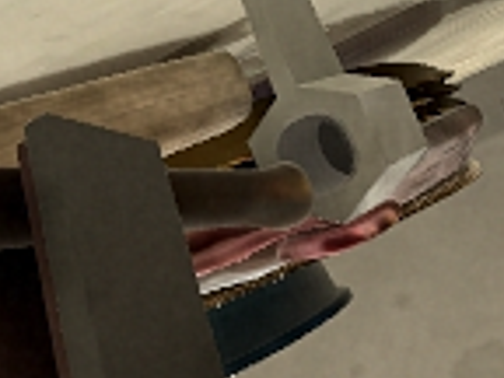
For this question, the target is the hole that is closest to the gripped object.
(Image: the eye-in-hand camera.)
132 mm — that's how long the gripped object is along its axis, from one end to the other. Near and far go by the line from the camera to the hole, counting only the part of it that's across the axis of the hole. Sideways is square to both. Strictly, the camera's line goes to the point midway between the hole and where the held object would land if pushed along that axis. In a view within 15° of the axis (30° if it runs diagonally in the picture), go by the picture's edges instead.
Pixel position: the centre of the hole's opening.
[314, 154]
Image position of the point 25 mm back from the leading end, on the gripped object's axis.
[205, 199]
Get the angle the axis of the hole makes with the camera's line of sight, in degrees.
25
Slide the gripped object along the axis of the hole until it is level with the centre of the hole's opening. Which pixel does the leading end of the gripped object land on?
[304, 187]
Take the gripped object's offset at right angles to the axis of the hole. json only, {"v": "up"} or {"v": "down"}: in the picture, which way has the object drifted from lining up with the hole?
{"v": "down"}
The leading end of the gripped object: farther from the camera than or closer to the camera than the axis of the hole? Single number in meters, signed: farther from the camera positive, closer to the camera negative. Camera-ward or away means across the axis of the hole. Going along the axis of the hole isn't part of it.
0.004
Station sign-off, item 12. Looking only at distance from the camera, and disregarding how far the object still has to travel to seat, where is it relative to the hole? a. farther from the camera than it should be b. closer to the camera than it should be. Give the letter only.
a
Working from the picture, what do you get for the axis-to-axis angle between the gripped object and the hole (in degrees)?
11
